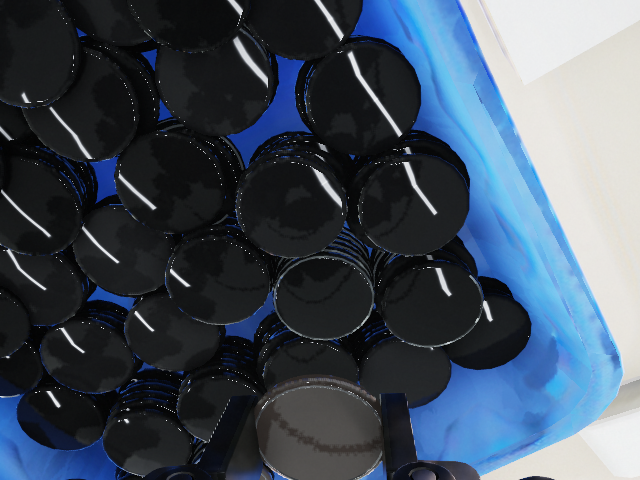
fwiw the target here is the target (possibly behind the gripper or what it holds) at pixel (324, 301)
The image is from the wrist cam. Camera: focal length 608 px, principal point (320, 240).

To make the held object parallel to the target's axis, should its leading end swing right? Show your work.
Leading end at (320, 428)
10 mm back along its center line: (317, 457)
If it were straight, that would be at (320, 458)
The difference has a component of 3.0 px left
At about 4.02 px/mm, that's 3.0 / 4.02 = 0.7 mm
Its tail end leans asin(0.7 / 10) = 4° that way, so its leading end points right
Answer: No
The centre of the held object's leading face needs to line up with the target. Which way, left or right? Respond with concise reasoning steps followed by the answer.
Leading end at (320, 428), target at (324, 301)
Gap along the axis ≈ 61.5 mm
Pushed straight on, it lands at (318, 298)
Its miss has a component of 5.1 px left
Scale that way ≈ 2.83 px/mm
Offset = 5.1 / 2.83 = 1.8 mm
Answer: Right
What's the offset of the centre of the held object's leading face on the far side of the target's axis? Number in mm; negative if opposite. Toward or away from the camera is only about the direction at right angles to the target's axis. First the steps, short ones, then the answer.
Leading end at (320, 428), target at (324, 301)
Gap along the axis ≈ 61.5 mm
Pushed straight on, it lands at (318, 298)
Its miss has a component of 3.1 px toward the camera
Scale that way ≈ 2.37 px/mm
Offset = 3.1 / 2.37 = 1.3 mm
Answer: -1.3
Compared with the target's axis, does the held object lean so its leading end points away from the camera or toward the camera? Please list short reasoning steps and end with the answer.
Leading end at (320, 428)
10 mm back along its center line: (317, 457)
If it were straight, that would be at (320, 458)
The difference has a component of 0.8 px toward the camera
At about 2.87 px/mm, that's 0.8 / 2.87 = 0.3 mm
Its tail end leans asin(0.3 / 10) = 2° that way, so its leading end points away from the camera
Answer: Away
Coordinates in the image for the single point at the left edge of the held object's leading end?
(251, 426)
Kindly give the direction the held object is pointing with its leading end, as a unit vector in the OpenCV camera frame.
[0.07, -0.44, 0.89]
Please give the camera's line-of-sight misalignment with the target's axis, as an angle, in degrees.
34 degrees
